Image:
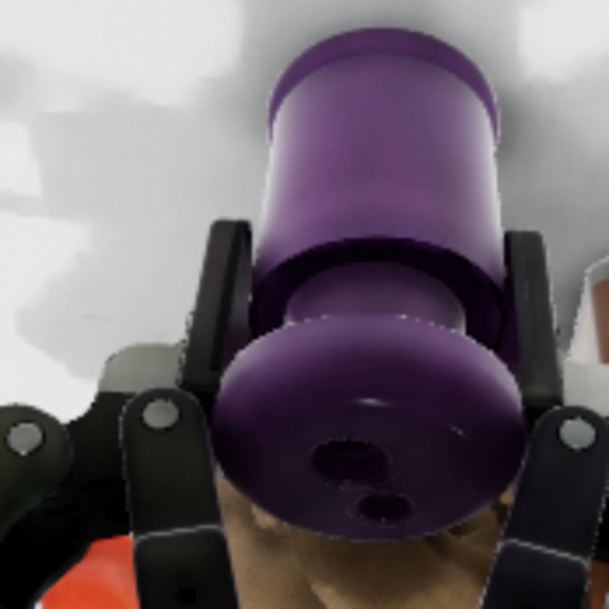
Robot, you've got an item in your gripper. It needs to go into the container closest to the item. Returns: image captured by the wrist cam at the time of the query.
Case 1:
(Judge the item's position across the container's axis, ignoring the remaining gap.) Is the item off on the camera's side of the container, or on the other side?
the camera's side
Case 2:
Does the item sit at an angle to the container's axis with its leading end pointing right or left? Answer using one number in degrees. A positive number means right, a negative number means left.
+1
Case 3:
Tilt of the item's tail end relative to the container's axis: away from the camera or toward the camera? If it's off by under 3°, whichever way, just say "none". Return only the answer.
none
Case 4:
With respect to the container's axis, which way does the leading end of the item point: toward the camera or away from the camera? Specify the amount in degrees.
Away, 2°
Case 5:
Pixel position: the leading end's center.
(375, 325)
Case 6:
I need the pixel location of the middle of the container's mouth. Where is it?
(378, 327)
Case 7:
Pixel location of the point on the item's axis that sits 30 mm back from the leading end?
(364, 482)
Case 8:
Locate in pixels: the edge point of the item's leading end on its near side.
(376, 261)
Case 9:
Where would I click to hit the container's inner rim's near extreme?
(380, 242)
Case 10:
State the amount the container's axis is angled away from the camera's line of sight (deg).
51°
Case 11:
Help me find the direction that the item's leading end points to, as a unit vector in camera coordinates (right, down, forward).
[0.12, -0.63, 0.77]
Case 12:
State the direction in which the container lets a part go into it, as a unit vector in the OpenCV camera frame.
[0.10, -0.66, 0.75]
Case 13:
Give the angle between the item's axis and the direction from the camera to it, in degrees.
49°
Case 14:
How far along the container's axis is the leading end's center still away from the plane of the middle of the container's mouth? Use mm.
1.1 mm
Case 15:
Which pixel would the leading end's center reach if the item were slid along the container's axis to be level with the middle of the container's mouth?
(375, 319)
